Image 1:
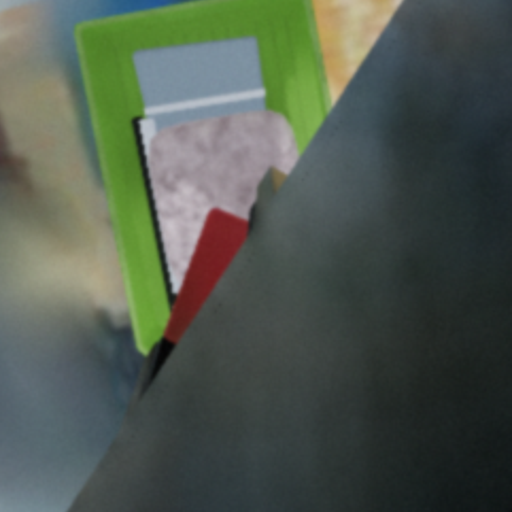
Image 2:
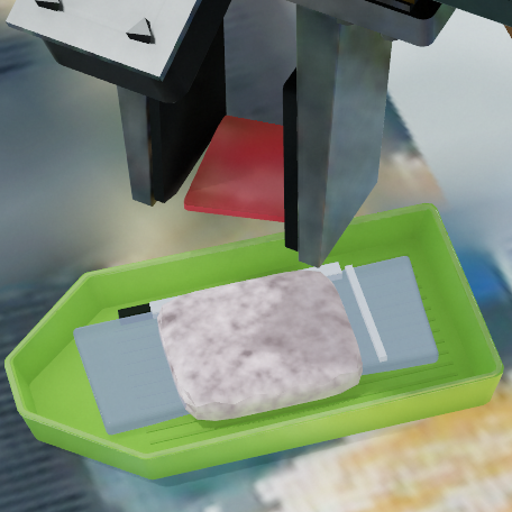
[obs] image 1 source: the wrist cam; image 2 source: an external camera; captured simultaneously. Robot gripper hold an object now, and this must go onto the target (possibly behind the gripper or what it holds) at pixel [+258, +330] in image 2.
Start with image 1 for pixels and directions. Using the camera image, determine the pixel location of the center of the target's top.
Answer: (229, 206)
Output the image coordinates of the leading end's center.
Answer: (259, 301)
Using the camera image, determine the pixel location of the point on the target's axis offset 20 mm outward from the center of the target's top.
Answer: (220, 241)
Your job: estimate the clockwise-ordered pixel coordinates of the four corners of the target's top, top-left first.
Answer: (146, 140), (284, 119), (311, 273), (176, 290)
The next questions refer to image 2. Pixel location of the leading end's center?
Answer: (262, 177)
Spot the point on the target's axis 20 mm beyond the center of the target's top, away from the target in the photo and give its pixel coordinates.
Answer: (254, 258)
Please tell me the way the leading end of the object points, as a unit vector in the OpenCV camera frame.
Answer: [-0.01, 0.67, 0.74]
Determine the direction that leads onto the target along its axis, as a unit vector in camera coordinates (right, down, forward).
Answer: [0.02, 0.67, 0.74]
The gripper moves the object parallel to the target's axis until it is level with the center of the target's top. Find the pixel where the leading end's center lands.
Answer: (271, 362)
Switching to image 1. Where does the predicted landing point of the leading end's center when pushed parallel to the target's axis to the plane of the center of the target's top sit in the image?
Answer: (271, 199)
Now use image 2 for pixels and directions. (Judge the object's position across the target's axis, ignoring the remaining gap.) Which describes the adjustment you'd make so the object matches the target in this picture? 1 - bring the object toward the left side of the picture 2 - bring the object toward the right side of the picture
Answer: 1
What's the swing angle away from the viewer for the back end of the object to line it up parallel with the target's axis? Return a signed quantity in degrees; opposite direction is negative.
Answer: 0
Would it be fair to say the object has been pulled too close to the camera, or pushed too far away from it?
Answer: pulled
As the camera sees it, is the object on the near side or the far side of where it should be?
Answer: the near side
